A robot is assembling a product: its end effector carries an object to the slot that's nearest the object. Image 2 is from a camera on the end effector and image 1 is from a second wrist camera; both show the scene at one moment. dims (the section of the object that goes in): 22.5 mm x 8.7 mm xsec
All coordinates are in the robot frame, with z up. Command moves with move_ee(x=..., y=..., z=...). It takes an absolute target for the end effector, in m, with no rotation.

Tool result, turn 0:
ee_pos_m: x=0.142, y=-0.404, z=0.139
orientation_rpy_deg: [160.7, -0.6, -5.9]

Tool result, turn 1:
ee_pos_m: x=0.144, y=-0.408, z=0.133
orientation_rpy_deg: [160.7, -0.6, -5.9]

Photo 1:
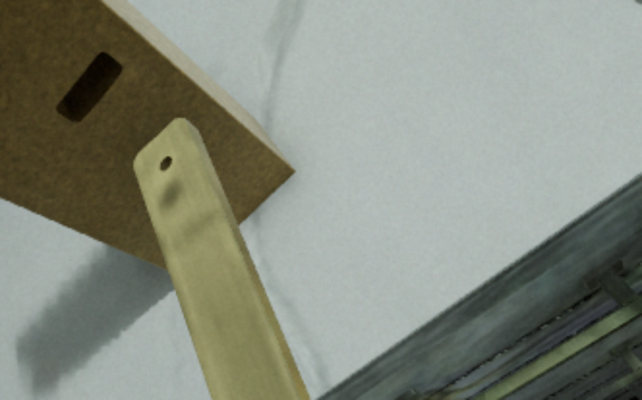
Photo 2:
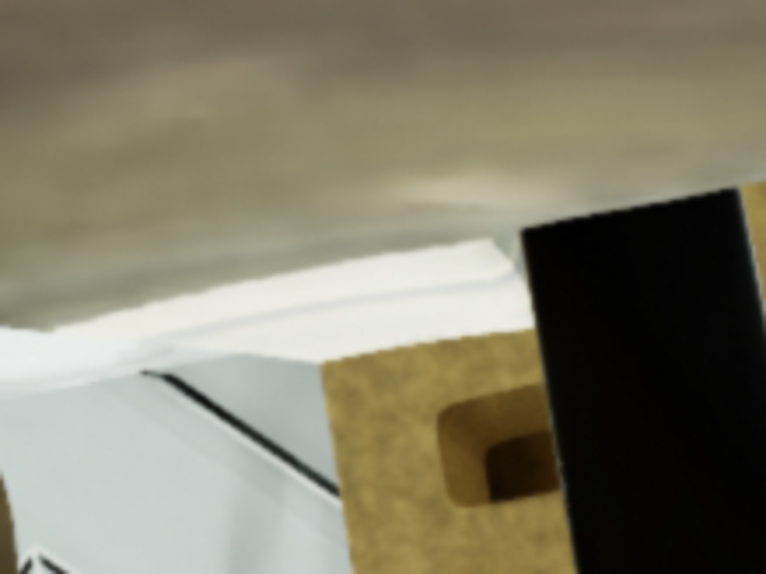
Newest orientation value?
[160.7, -0.6, -5.9]
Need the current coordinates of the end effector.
x=0.144, y=-0.408, z=0.133
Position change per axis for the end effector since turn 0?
x=0.002, y=-0.004, z=-0.006
